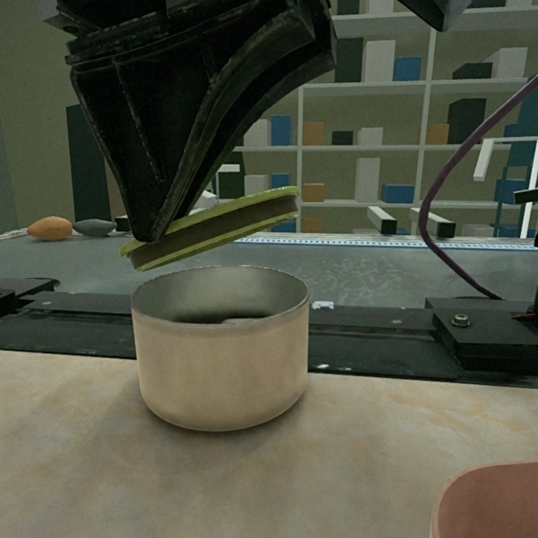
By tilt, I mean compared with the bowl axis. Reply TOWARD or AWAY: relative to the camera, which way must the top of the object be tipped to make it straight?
TOWARD
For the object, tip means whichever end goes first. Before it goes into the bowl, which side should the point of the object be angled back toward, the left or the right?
It should be angled back toward the left.
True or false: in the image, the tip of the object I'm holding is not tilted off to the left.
True
